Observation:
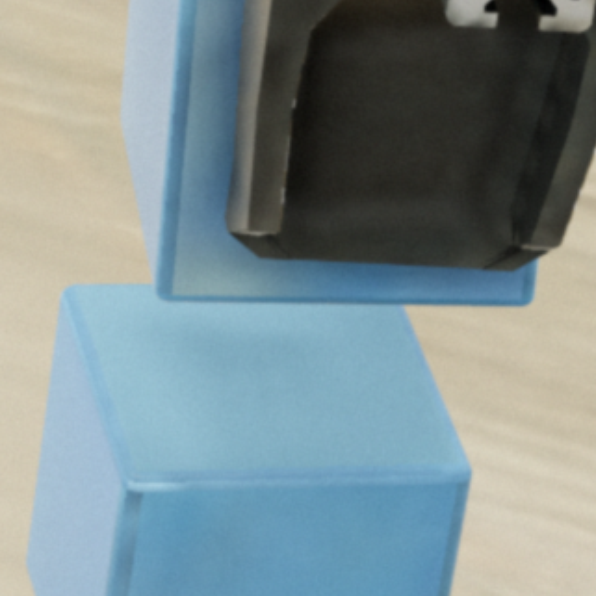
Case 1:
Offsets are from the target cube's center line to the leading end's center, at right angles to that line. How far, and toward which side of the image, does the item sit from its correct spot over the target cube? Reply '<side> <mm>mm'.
right 2.6mm

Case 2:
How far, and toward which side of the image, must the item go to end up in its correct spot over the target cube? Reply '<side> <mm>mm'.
left 2.6mm

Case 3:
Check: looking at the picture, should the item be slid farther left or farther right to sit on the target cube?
Farther left

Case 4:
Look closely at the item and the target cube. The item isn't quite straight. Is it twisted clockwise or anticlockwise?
clockwise

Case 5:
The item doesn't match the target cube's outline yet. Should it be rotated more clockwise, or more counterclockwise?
It should be rotated more counterclockwise.

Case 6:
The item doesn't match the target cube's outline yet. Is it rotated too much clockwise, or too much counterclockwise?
It's rotated too much clockwise.

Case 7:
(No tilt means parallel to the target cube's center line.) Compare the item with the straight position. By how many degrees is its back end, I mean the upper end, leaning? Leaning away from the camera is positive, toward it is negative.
+2.8°

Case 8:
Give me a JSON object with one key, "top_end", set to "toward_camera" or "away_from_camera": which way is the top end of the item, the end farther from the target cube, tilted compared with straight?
{"top_end": "away_from_camera"}

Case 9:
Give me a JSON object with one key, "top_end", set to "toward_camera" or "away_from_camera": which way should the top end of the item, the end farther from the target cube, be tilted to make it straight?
{"top_end": "toward_camera"}

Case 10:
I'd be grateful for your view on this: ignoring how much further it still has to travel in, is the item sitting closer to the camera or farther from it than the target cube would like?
closer

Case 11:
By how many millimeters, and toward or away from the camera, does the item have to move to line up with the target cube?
3.2 mm away from the camera.

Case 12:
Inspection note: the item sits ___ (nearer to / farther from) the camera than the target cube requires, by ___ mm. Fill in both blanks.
Nearer to, 3.2 mm

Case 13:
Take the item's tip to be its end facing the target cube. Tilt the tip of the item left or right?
Left

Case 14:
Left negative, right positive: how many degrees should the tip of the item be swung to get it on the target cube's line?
-2.8°
